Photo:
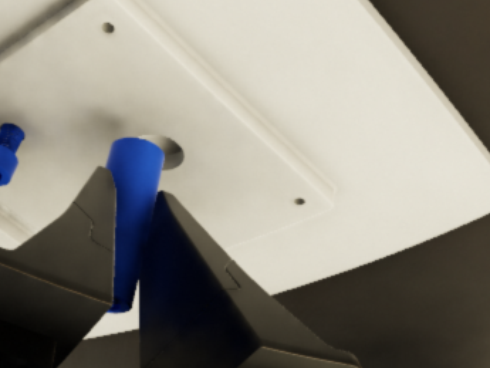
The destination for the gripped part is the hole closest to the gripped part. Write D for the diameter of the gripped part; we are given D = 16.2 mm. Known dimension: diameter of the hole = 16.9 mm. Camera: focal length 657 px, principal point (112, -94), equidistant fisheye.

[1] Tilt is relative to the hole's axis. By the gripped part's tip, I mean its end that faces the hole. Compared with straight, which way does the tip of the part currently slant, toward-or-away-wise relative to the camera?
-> Toward the camera
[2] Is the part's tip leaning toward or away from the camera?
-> It's leaning toward the camera.
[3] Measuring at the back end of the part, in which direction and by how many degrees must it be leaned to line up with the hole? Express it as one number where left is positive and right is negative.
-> +3°
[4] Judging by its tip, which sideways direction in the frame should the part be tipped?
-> Right
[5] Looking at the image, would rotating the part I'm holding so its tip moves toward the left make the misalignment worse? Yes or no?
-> Yes
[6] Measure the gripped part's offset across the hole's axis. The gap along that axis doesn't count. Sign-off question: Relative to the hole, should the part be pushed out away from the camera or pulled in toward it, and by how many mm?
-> Out away from the camera, 12.1 mm
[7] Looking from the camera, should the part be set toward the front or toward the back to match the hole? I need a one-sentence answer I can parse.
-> It should be set toward the back.
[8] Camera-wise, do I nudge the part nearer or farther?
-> farther
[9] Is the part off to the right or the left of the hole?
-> It's off to the left.
